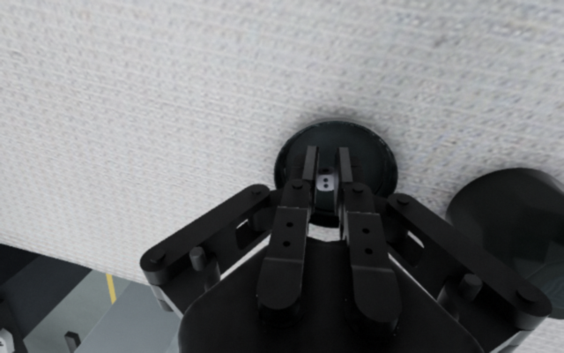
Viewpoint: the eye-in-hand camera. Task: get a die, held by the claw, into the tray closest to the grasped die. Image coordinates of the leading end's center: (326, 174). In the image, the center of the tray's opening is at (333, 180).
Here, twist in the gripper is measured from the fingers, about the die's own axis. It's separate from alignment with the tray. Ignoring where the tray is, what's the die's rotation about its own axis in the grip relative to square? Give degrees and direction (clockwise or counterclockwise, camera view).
6° counterclockwise

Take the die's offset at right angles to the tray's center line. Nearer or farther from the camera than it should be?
nearer

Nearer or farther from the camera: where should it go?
farther

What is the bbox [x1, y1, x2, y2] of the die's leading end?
[316, 166, 335, 182]

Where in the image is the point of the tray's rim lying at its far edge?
(331, 227)

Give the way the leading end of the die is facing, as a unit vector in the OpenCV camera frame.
[0.15, -0.48, 0.86]

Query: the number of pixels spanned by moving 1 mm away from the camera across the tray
1.3

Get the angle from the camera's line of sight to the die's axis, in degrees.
28 degrees

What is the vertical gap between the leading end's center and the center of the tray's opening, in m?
0.0036 m

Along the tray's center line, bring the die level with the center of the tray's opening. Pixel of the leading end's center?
(326, 171)

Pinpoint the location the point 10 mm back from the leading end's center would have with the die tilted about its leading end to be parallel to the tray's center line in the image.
(325, 181)
